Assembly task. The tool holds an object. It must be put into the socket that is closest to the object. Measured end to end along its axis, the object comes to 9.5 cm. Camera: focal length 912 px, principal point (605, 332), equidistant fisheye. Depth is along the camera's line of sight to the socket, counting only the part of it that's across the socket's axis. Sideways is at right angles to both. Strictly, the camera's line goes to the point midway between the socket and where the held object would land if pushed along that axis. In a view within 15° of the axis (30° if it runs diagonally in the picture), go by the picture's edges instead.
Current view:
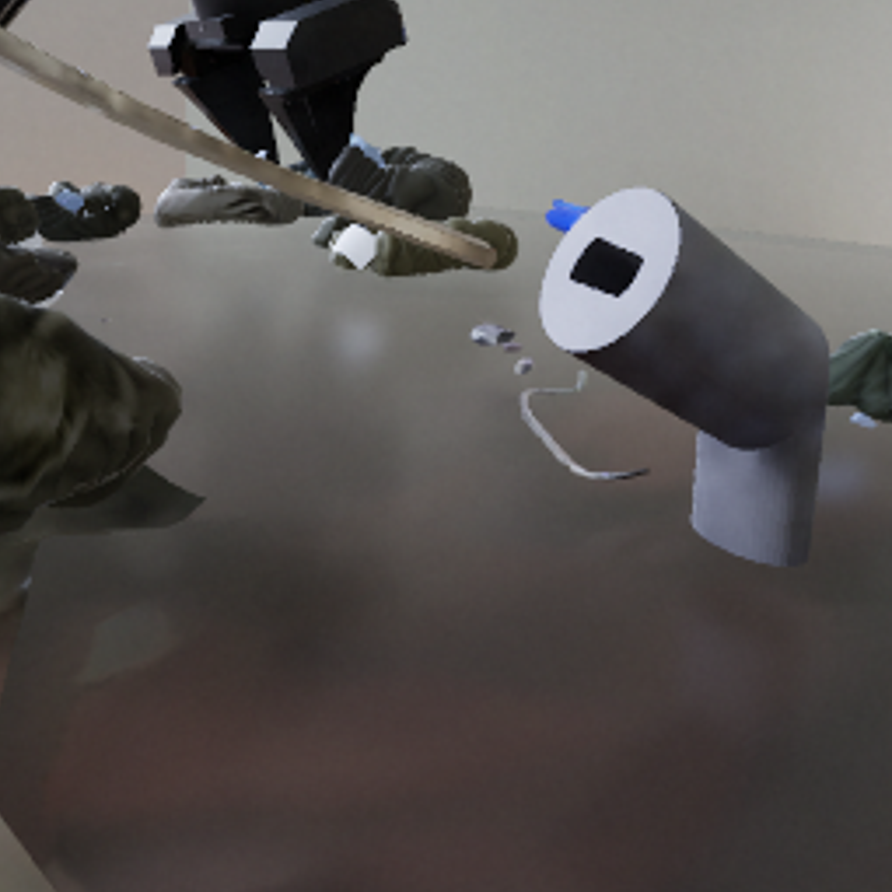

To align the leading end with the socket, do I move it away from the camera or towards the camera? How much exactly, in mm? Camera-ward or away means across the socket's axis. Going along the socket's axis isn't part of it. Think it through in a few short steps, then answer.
Leading end at (495, 258), socket at (606, 266)
Gap along the axis ≈ 12.5 mm
Pushed straight in, it lands at (598, 323)
Its miss has a component of 25.0 px towards the camera
Scale that way ≈ 6.91 px/mm
Offset = 25.0 / 6.91 = 3.6 mm
Answer: Away, 3.6 mm
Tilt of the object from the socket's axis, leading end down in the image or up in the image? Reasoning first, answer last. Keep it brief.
Leading end at (495, 258)
30 mm back along its center line: (140, 112)
If it were straight, that would be at (171, 52)
The difference has a component of 66.7 px down in the image
At about 15.29 px/mm, that's 66.7 / 15.29 = 4.4 mm
Its back end leans asin(4.4 / 30) = 8° that way, so its leading end points up in the image
Answer: Up
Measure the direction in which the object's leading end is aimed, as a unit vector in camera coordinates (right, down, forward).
[0.72, 0.28, 0.64]
